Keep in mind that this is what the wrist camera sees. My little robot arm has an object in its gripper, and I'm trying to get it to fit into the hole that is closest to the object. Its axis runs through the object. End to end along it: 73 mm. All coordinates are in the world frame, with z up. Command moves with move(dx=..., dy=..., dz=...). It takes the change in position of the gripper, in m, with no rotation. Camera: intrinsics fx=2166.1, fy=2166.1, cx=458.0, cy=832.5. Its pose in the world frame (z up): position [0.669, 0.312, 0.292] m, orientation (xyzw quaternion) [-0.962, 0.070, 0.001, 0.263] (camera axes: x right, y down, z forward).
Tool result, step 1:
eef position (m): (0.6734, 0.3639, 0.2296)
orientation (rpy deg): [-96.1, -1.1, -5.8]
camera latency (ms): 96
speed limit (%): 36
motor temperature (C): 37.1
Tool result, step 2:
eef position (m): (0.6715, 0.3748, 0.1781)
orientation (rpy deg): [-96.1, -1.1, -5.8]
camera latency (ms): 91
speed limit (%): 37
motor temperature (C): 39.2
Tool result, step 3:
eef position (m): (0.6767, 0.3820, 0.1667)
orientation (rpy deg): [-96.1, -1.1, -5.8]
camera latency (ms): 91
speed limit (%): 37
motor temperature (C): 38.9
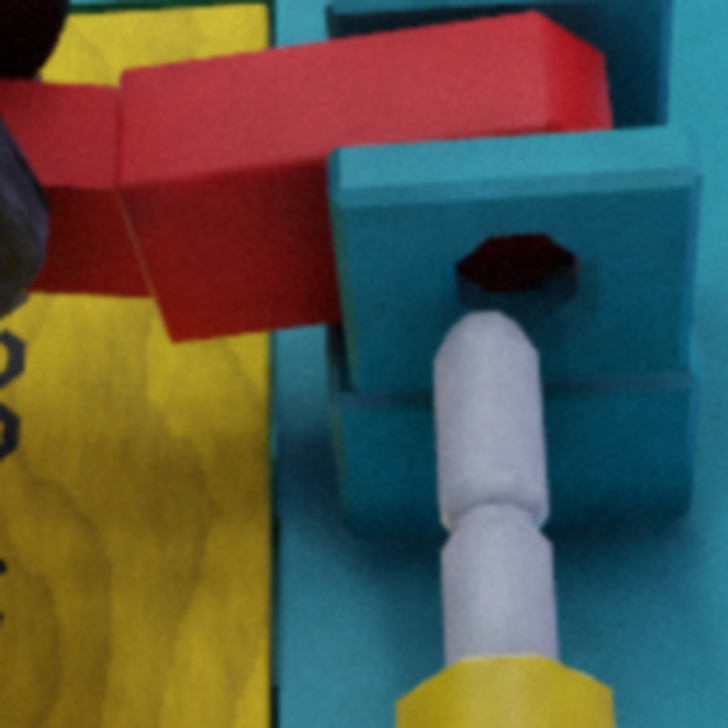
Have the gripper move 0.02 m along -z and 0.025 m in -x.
move(dx=-0.0250, dy=0.0000, dz=-0.0200)
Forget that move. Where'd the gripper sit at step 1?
(0.6734, 0.3639, 0.2296)
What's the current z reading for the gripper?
0.1667
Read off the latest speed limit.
37%
